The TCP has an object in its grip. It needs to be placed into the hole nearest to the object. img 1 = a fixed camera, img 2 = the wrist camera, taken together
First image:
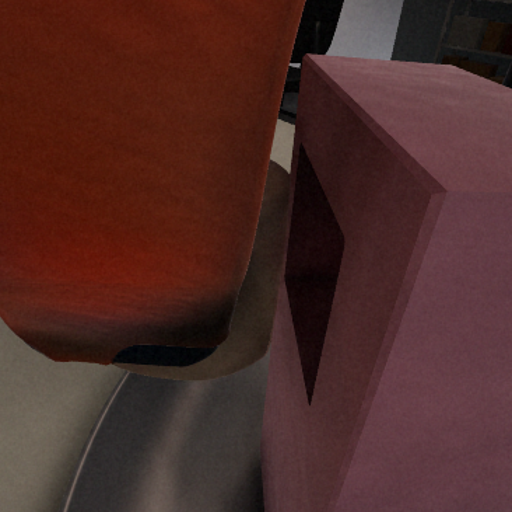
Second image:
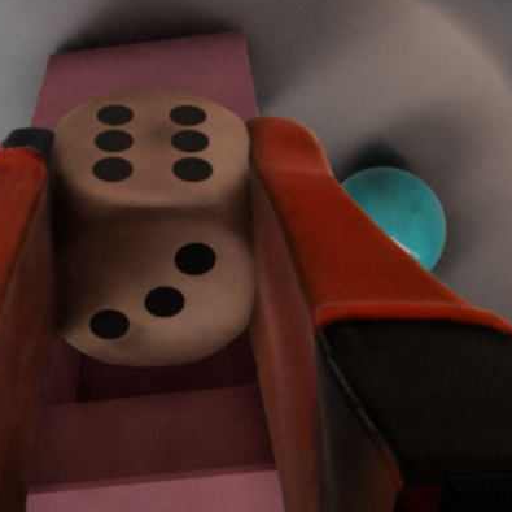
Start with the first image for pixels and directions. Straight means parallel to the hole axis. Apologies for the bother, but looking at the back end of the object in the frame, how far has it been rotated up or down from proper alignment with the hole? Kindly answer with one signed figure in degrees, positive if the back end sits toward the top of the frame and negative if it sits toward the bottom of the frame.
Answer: +7°
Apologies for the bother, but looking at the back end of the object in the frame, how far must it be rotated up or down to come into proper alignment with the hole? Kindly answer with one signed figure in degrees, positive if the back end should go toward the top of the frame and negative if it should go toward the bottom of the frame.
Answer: -7°
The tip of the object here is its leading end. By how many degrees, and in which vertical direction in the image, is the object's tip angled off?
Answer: 7° down
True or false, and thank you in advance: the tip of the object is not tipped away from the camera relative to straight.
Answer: True
